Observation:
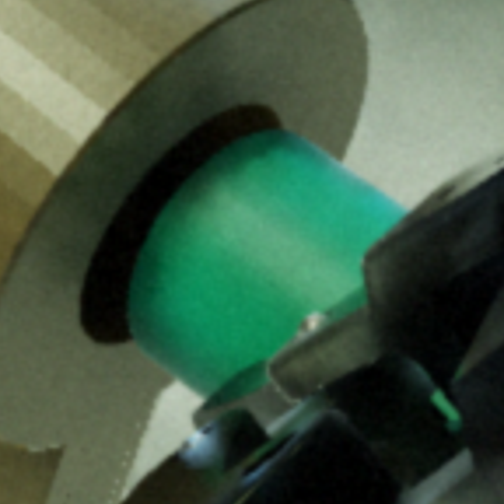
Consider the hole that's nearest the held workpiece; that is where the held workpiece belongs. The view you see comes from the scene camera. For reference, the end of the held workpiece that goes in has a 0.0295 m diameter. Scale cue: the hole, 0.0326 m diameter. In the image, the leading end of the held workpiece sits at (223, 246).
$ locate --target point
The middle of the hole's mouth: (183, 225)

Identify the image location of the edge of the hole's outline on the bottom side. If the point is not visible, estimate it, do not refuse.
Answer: (92, 341)

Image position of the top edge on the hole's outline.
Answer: (274, 110)

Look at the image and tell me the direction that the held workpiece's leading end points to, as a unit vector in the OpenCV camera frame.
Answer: [-0.68, -0.50, 0.53]

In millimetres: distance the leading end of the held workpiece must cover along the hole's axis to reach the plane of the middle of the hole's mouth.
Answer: 7 mm

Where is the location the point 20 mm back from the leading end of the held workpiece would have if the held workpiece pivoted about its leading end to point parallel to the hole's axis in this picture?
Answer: (359, 353)

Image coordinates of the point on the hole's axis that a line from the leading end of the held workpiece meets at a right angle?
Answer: (228, 261)

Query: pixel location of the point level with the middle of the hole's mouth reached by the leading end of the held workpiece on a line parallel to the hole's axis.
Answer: (177, 210)

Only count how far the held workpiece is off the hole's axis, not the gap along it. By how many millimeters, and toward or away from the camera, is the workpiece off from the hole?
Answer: 4 mm toward the camera.

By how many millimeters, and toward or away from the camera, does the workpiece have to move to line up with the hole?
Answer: 4 mm away from the camera.

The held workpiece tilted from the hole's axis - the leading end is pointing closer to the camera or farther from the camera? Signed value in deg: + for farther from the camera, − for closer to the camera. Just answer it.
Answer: +8.6

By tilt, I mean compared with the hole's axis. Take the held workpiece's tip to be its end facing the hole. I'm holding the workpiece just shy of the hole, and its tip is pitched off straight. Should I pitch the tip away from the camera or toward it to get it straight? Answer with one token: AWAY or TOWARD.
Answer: TOWARD

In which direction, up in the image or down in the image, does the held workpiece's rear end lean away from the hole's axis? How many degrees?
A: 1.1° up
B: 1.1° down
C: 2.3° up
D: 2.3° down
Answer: C

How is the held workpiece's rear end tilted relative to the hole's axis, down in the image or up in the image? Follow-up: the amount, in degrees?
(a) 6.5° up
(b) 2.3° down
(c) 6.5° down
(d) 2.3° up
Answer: d
